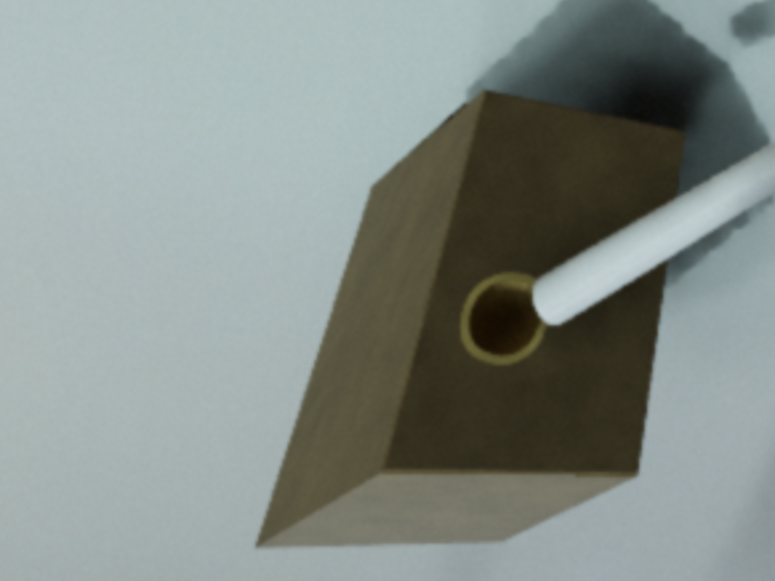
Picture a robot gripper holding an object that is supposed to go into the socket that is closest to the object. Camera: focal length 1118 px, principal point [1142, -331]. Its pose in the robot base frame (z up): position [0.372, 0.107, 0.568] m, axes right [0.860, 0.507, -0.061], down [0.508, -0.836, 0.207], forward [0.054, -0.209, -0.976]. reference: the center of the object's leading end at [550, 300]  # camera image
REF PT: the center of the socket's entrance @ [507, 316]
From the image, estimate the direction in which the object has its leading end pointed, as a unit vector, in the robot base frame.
[-0.47, -0.87, 0.14]
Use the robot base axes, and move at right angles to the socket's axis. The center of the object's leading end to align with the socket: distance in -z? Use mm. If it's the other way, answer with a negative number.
1.3
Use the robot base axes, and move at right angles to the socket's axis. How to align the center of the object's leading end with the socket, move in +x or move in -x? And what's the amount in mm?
-x, 1.1 mm
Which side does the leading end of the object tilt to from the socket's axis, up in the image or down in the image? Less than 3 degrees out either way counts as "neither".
down
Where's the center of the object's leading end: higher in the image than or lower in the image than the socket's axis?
lower
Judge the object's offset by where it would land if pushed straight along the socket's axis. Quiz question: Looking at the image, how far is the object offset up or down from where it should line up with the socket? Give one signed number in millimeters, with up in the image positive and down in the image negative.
-1.8 mm
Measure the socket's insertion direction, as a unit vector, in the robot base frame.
[-0.31, -0.92, -0.26]
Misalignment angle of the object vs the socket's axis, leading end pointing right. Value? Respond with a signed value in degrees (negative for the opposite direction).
-17
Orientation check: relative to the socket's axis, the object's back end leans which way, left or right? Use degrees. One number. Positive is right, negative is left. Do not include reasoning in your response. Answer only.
17
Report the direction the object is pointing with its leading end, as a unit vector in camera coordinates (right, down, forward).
[-0.86, 0.52, 0.02]
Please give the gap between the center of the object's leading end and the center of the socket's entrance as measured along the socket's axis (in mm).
14.9 mm
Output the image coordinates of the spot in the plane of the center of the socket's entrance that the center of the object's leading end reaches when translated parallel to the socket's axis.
[506, 329]
